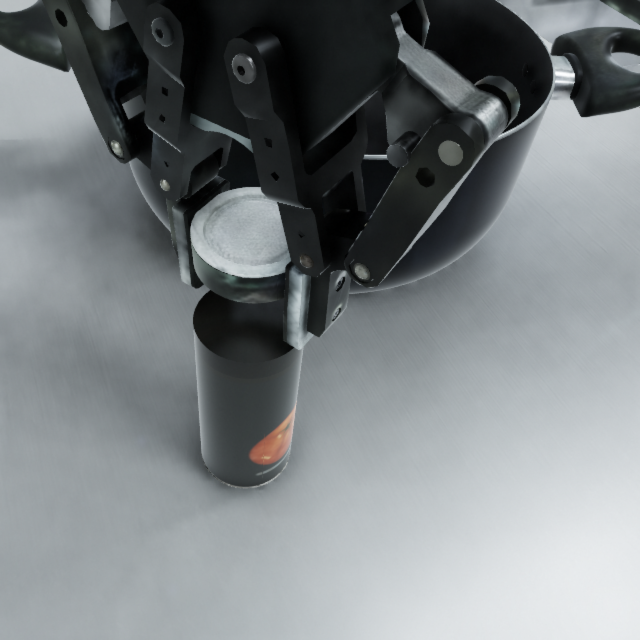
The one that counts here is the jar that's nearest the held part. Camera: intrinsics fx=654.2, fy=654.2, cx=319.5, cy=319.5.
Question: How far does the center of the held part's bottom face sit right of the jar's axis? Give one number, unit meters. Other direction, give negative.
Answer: +0.001

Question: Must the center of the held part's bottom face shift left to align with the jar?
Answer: Yes

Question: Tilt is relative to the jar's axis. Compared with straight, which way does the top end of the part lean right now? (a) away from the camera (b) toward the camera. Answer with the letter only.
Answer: b

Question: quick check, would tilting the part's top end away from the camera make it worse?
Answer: no

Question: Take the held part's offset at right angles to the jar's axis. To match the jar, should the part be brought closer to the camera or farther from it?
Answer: Closer

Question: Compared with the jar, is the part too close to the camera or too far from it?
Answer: Too far

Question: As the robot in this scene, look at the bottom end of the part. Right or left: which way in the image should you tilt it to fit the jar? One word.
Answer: left
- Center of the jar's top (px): (250, 318)
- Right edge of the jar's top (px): (307, 320)
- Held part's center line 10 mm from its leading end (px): (254, 234)
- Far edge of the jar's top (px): (251, 278)
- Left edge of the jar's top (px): (192, 316)
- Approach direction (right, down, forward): [-0.10, 0.67, 0.74]
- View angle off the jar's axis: 42°

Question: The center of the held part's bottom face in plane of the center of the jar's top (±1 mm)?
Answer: No
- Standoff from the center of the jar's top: 0.026 m
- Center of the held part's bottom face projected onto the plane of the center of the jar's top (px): (253, 309)
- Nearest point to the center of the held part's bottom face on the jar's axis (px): (251, 265)
